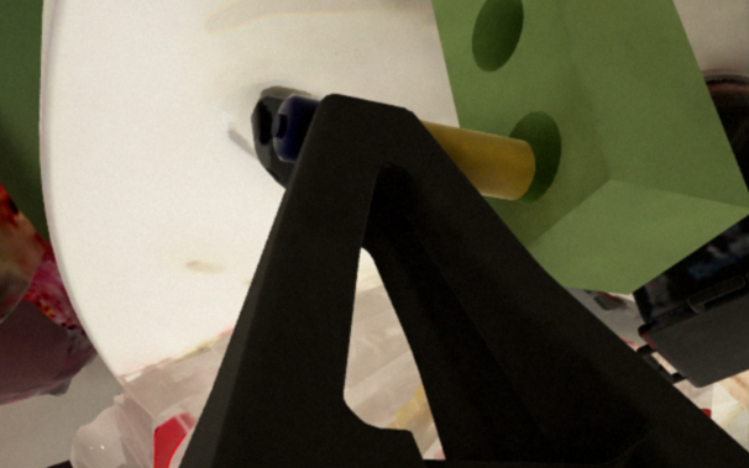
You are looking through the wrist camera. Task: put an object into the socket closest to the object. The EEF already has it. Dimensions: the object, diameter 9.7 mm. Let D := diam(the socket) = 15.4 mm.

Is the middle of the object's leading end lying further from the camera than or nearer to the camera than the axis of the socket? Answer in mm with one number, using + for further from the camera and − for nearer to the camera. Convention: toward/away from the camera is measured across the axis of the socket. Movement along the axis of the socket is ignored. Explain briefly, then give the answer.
Leading end at (520, 170), socket at (530, 157)
Gap along the axis ≈ 2.8 mm
Pushed straight in, it lands at (534, 173)
Its miss has a component of 7.1 px nearer to the camera
Scale that way ≈ 3.69 px/mm
Offset = 7.1 / 3.69 = 1.9 mm
Final answer: -1.9

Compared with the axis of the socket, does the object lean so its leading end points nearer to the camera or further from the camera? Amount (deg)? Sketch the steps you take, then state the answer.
If it were straight, the object would be seen about 54° from end-on
It's seen about 58° from end-on
Its rear end leans 58 - 54 = 4° further from the camera, so its leading end points nearer to the camera
Final answer: 4° nearer

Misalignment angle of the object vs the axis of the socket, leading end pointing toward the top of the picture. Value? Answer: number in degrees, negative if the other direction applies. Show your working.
Leading end at (520, 170)
30 mm back along its center line: (351, 139)
If it were straight, that would be at (358, 138)
The difference has a component of 2.8 px toward the bottom of the picture
At about 6.76 px/mm, that's 2.8 / 6.76 = 0.4 mm
Its rear end leans asin(0.4 / 30) = 1° that way, so its leading end points toward the top of the picture
Final answer: 1
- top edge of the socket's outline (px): (540, 111)
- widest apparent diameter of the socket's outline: 94 px
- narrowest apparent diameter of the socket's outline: 57 px
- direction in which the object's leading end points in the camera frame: [0.89, 0.15, 0.43]
